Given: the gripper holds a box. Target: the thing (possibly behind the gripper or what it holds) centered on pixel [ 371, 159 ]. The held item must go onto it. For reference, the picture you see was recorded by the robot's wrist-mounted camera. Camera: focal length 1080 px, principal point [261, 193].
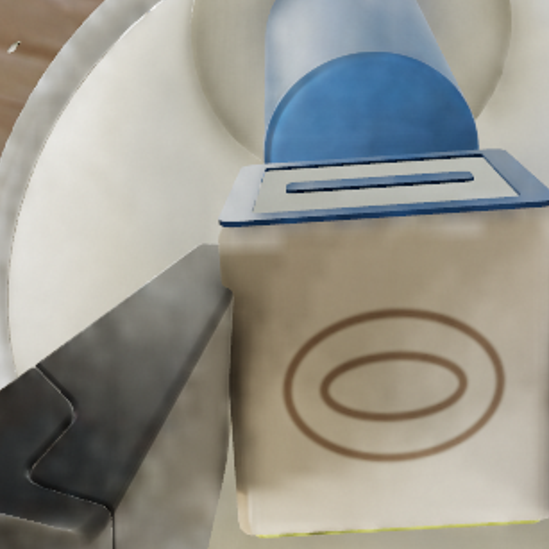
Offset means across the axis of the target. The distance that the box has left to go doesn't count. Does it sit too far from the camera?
Yes.
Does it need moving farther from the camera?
No.
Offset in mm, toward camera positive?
-3.9 mm
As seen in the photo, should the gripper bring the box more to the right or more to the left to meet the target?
It should bring it more to the right.
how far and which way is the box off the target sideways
2.7 mm left
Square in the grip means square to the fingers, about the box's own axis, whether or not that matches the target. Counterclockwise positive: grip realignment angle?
-6°
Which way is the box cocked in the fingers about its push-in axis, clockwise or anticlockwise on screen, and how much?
anticlockwise, 6°
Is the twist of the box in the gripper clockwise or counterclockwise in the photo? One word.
counterclockwise
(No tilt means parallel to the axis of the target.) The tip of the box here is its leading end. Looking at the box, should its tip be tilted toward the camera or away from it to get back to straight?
toward
